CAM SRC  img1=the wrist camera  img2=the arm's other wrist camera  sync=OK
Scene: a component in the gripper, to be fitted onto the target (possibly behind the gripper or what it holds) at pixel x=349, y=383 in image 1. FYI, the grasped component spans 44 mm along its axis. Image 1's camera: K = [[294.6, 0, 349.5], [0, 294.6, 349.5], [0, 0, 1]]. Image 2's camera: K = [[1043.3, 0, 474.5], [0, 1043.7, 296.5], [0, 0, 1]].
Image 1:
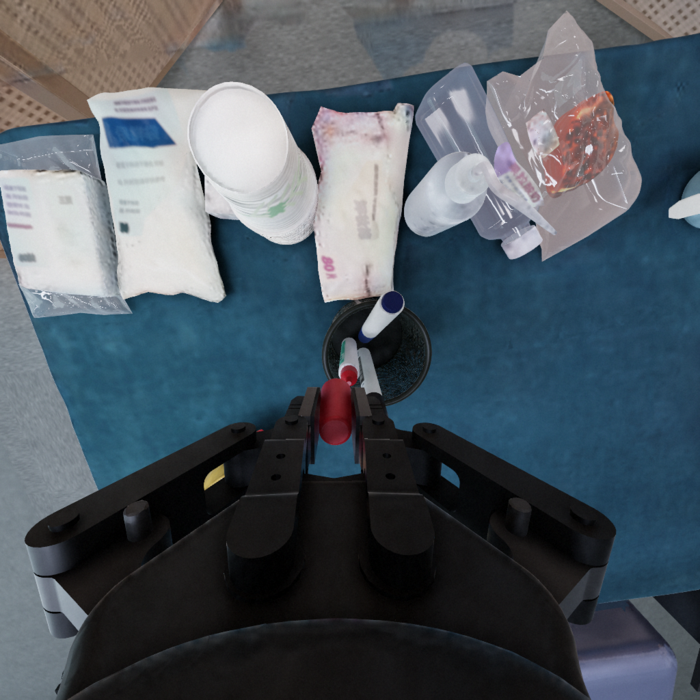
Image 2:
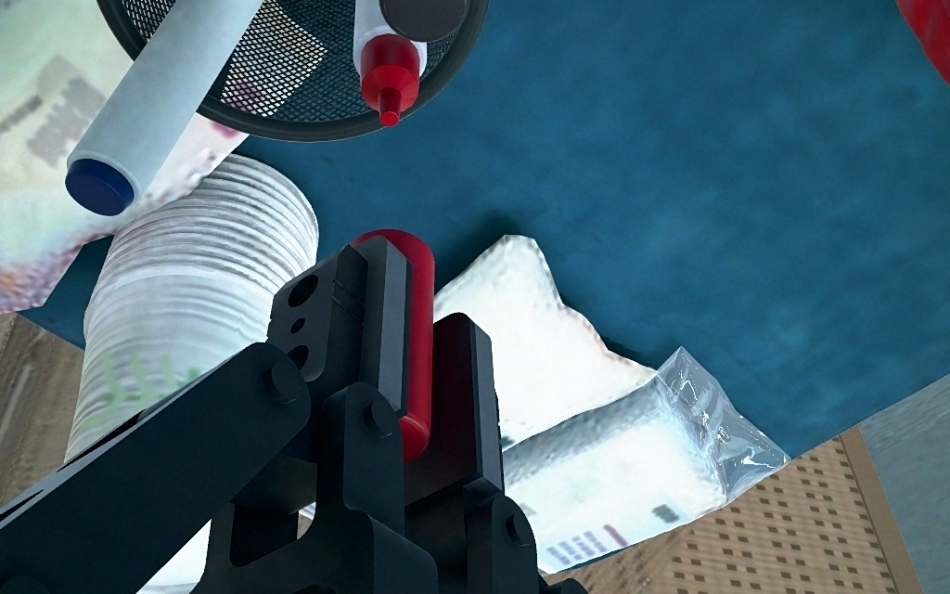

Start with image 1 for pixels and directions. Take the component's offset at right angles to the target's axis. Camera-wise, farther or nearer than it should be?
Nearer
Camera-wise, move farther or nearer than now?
Farther
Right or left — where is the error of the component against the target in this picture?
Left
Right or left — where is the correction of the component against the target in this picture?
Right
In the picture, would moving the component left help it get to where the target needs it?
No
